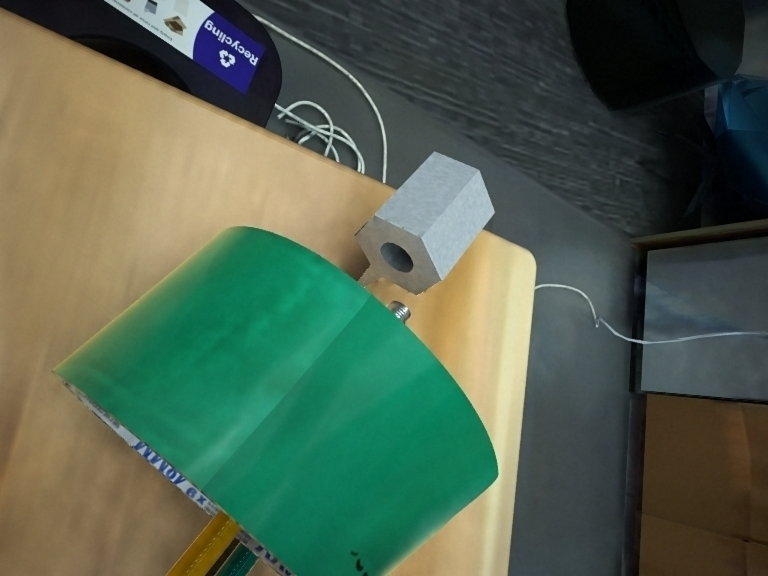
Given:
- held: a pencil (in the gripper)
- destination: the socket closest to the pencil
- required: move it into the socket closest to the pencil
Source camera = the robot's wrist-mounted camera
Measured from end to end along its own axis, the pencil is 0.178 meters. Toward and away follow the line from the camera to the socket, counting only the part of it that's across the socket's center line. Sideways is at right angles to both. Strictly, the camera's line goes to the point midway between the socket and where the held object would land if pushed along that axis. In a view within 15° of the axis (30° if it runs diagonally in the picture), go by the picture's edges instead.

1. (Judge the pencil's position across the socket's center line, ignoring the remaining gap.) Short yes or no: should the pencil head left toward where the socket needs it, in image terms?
Yes
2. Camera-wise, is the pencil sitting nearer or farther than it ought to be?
farther
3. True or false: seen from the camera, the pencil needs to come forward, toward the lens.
True
